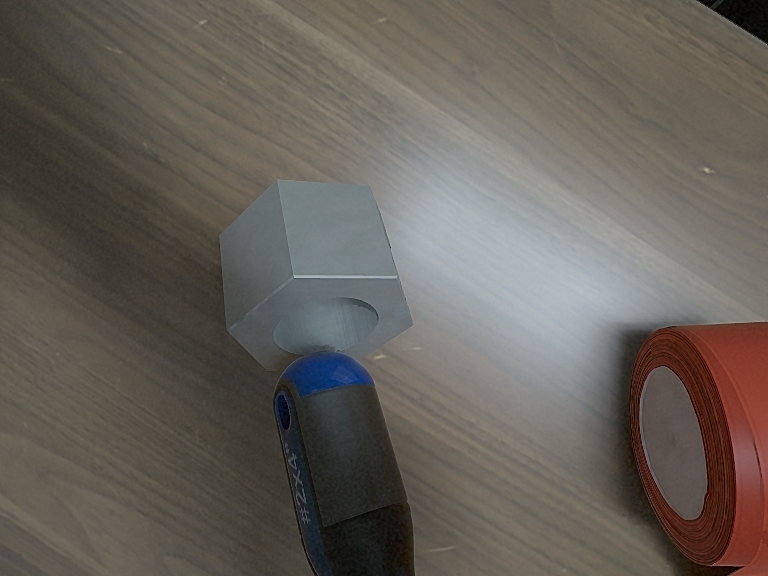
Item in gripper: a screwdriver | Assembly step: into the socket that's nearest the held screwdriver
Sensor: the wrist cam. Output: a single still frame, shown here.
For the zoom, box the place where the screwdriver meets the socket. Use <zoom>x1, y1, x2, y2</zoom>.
<zoom>160, 186, 550, 576</zoom>
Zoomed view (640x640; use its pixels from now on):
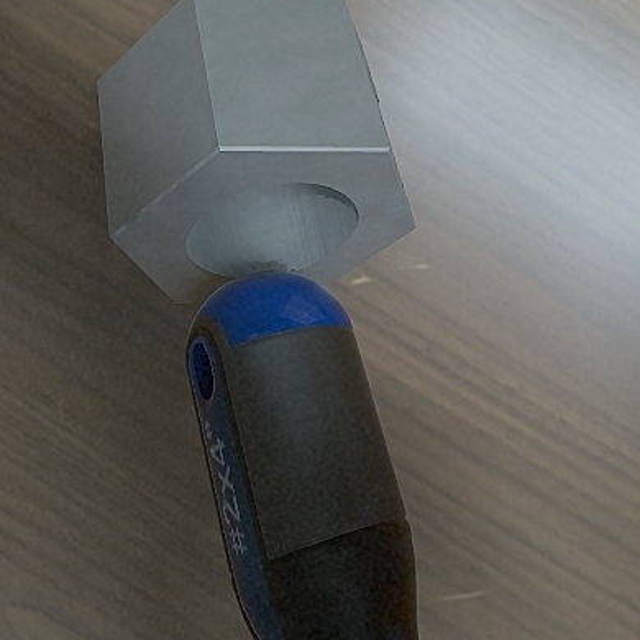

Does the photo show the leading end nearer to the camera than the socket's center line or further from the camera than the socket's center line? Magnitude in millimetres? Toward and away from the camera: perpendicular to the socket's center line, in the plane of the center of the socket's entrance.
Further, 1.8 mm

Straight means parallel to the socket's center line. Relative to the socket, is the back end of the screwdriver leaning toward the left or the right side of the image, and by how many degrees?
Toward the right side, 3 degrees

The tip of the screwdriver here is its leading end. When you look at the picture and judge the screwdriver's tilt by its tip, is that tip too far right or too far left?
The tip is too far left.

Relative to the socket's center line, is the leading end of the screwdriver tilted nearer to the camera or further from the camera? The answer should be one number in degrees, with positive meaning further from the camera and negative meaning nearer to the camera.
-10

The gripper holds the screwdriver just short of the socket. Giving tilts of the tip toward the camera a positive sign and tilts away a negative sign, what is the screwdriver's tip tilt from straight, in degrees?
+10°

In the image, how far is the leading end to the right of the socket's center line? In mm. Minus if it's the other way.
-5.9
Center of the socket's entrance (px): (273, 233)
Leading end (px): (253, 279)
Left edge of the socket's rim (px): (186, 251)
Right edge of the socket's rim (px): (359, 217)
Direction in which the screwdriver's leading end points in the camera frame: [-0.28, -0.88, 0.39]
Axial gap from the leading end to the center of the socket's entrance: 8.8 mm
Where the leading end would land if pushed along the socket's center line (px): (247, 243)
